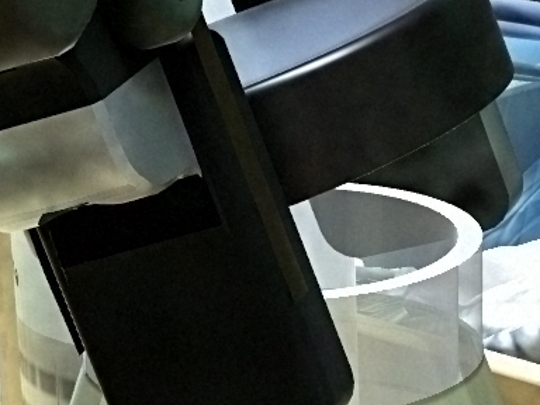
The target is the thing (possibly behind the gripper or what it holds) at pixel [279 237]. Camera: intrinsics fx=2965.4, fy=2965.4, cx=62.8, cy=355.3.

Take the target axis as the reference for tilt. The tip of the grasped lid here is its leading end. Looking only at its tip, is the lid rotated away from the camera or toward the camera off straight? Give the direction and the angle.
Toward the camera, 5°
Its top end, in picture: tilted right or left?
left
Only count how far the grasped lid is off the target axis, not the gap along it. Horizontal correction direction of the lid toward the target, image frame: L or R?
R
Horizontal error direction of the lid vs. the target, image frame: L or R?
L
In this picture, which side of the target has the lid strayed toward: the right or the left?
It has strayed toward the left.
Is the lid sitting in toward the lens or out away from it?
in
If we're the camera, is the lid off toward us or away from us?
toward us
